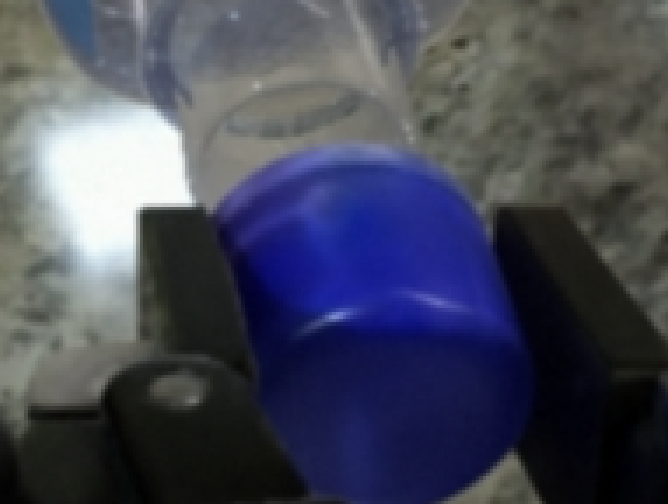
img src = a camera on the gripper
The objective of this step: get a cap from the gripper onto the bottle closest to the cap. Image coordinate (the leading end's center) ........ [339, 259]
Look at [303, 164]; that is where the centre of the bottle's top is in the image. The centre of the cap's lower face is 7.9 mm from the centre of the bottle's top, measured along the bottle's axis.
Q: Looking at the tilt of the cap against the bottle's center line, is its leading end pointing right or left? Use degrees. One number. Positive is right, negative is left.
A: -1
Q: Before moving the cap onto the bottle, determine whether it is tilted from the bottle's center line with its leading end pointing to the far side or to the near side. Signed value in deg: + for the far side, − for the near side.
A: 6
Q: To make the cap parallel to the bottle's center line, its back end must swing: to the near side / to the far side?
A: Far side
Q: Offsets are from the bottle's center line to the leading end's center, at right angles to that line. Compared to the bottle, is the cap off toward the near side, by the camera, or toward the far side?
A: Toward the far side, 7 mm.
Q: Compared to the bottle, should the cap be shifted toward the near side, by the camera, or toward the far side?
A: Toward the near side, 7 mm.
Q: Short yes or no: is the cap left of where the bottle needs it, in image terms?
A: No
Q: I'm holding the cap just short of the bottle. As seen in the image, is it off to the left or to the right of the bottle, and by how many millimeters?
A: To the right, 2 mm
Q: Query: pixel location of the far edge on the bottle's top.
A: [321, 246]
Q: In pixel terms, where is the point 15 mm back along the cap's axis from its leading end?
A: [364, 359]
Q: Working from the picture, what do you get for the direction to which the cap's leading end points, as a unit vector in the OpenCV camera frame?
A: [-0.04, -0.53, 0.84]
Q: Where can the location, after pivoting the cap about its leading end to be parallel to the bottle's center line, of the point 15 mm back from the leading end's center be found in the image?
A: [363, 370]
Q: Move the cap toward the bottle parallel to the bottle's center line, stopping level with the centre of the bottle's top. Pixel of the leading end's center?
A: [327, 207]
